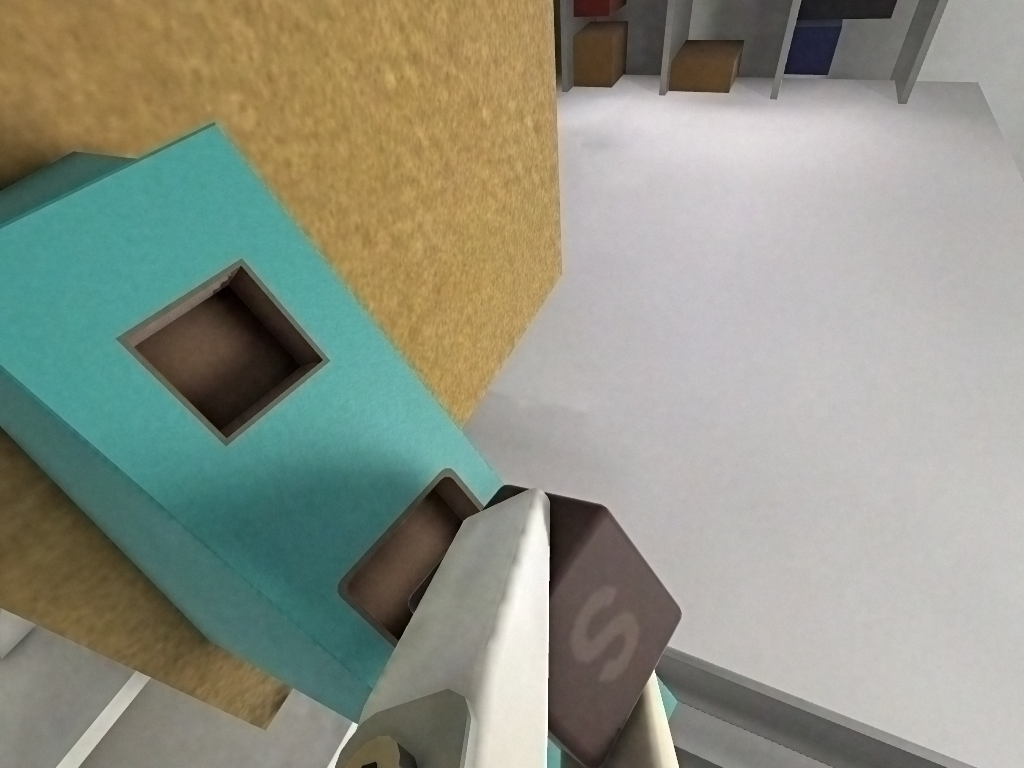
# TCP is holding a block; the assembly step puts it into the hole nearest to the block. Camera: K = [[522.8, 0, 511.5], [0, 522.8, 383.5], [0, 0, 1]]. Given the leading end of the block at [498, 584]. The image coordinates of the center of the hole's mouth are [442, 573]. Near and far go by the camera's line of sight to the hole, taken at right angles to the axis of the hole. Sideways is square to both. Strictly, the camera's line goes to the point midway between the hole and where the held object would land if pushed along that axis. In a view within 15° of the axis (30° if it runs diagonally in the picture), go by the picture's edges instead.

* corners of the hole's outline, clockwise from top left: [447, 472], [522, 561], [437, 677], [342, 587]
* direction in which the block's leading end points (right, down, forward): [-0.57, 0.04, 0.82]
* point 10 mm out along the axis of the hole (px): [463, 584]
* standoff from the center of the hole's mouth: 18 mm
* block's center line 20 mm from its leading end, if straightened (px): [559, 614]
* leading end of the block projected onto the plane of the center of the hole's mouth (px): [457, 564]
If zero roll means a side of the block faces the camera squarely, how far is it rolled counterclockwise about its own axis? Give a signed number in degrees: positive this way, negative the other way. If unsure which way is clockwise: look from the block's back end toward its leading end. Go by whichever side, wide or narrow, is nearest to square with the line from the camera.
-16
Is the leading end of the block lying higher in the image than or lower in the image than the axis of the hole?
higher
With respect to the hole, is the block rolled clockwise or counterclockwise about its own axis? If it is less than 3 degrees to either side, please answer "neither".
neither
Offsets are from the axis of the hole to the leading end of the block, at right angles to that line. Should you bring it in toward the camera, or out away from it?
In toward the camera
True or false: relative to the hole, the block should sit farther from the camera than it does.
False
